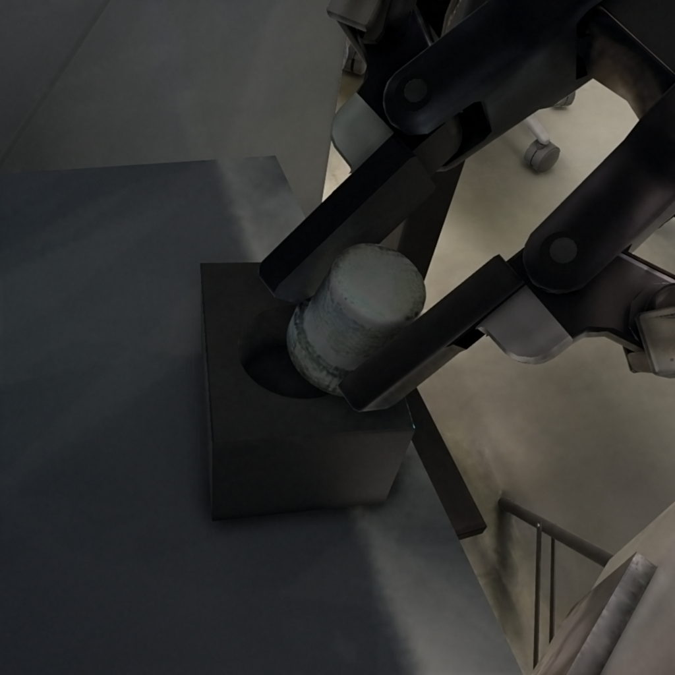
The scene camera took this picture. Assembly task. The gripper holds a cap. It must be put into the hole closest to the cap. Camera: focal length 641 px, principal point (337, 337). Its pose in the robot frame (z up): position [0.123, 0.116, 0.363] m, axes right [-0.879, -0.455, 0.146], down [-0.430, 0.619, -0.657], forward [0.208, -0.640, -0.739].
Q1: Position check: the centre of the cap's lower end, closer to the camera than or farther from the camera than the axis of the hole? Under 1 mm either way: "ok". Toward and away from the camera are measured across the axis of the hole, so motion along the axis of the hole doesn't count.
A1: Closer
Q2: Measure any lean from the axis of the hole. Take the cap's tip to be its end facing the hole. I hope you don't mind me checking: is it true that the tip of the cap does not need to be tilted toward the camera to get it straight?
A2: No
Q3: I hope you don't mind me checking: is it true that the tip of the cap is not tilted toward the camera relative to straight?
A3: Yes
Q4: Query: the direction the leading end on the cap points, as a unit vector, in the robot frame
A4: [0.21, -0.05, -0.98]
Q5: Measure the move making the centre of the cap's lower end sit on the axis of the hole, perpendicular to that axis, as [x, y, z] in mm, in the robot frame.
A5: [9.2, 1.8, 0.0]
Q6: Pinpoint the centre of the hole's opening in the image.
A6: (299, 348)
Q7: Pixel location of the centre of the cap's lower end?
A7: (341, 346)
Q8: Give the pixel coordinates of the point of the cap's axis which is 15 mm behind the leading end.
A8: (364, 309)
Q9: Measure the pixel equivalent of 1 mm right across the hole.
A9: 4.4
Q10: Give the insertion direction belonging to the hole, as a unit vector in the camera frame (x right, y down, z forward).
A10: [-0.15, 0.66, 0.74]
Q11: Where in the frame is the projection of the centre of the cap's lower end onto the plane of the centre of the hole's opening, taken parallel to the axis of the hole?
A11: (338, 361)
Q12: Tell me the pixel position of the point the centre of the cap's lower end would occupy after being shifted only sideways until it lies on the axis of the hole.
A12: (301, 334)
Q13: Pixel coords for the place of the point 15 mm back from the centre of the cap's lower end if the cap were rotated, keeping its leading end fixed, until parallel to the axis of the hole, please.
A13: (352, 299)
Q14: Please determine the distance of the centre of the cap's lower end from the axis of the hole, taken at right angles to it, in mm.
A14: 9.3
